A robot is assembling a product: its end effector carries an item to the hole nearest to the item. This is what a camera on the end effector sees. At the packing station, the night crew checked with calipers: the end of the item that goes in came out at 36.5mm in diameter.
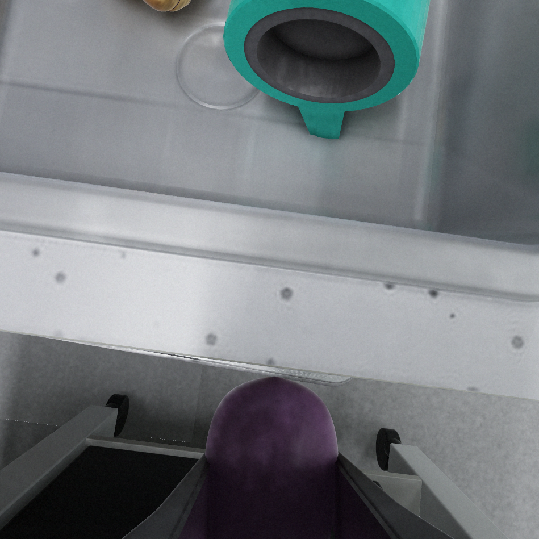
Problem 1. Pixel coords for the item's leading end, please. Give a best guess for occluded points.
(274, 376)

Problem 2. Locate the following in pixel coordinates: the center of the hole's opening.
(317, 64)

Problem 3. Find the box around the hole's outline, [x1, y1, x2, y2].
[256, 19, 380, 97]

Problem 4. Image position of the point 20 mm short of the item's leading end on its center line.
(271, 448)

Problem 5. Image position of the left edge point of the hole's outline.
(256, 53)

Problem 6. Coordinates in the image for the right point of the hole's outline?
(378, 74)

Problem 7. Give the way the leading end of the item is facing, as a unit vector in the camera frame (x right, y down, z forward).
[0.05, -0.99, 0.14]

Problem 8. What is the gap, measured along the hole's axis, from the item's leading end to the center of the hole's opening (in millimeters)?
97.4

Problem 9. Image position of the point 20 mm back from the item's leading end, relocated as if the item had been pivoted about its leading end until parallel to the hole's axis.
(260, 445)

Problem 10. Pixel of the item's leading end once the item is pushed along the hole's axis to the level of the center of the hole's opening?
(335, 71)

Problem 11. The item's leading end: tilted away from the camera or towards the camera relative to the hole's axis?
away

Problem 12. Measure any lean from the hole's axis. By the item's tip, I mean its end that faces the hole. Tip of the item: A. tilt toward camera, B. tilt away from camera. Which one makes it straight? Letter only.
A

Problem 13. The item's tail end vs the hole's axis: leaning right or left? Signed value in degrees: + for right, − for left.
9.2

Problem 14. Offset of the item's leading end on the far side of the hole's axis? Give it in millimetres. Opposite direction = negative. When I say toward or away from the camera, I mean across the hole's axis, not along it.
2.3

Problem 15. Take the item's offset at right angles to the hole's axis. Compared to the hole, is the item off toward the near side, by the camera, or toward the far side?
Toward the far side, 2.3 mm.

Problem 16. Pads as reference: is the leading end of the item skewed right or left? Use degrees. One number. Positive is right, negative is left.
2.9

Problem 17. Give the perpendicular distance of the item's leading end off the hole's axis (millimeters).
6.8
